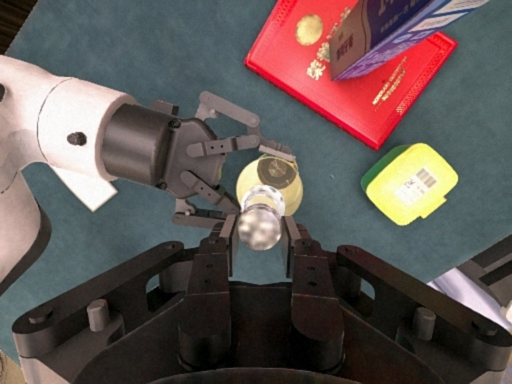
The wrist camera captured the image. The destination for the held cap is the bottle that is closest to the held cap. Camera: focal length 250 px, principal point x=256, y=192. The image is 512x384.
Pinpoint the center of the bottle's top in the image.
x=261, y=211

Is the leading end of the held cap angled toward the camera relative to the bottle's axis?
no

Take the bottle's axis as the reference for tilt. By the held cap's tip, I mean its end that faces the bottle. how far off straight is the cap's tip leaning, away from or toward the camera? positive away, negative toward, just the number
+8.8°

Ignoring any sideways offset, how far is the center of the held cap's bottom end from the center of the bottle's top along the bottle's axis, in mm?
9.7 mm

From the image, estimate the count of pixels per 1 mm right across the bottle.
1.5

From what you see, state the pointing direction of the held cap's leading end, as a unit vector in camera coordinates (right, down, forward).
[0.02, -0.11, 0.99]

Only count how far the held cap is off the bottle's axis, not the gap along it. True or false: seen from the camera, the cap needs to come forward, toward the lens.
True

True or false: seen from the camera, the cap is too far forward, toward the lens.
False

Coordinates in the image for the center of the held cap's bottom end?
x=260, y=224

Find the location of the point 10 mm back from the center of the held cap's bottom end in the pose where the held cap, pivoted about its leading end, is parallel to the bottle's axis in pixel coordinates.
x=258, y=230

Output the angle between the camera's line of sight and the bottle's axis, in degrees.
19.0°
